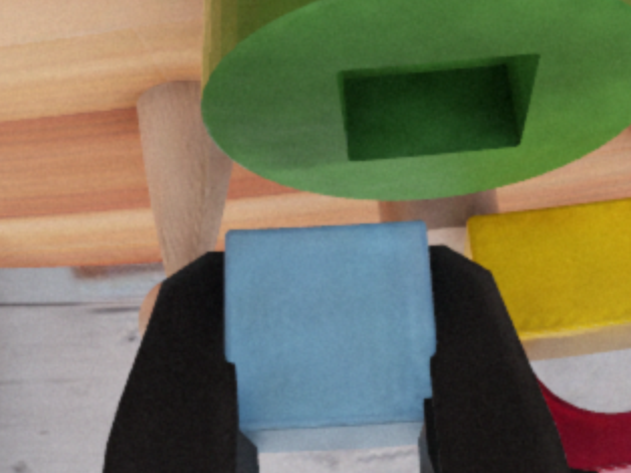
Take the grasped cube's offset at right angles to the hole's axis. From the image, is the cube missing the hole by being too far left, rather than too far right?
Yes
